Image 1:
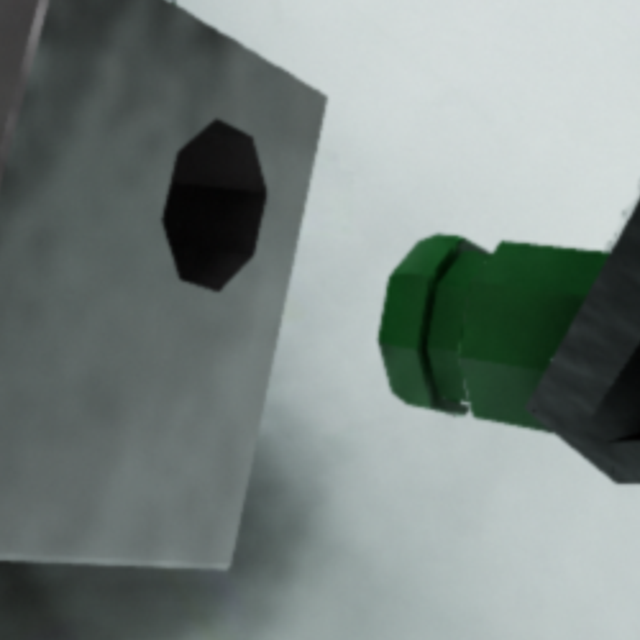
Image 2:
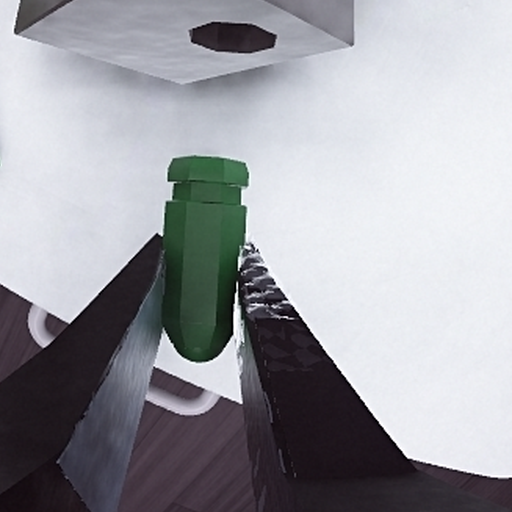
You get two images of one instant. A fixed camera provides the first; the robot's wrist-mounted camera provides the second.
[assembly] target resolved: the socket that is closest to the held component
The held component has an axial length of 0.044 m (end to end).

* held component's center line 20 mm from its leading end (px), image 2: (203, 254)
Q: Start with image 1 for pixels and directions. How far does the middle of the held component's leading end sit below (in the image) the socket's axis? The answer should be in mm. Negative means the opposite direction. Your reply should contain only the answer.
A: 9.0
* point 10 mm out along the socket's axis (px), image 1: (292, 214)
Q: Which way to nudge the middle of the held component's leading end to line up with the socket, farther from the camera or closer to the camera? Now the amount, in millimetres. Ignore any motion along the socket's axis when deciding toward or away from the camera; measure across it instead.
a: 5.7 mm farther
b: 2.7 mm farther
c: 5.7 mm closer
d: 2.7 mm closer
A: d
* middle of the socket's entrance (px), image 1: (217, 205)
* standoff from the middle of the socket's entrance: 25.0 mm
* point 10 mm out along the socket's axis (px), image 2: (229, 84)
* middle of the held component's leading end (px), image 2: (209, 161)
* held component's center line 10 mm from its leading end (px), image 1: (507, 334)
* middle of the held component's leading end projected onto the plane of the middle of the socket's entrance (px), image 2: (217, 51)
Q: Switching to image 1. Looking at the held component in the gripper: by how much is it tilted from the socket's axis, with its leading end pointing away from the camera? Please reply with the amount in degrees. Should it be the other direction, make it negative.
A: 1
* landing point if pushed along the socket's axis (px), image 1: (219, 288)
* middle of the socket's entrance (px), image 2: (232, 38)
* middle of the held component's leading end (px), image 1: (416, 320)
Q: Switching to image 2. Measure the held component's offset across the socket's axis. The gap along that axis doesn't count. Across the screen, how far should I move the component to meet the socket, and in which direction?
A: 3.0 mm to the right
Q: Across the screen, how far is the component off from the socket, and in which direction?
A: 3.0 mm to the left
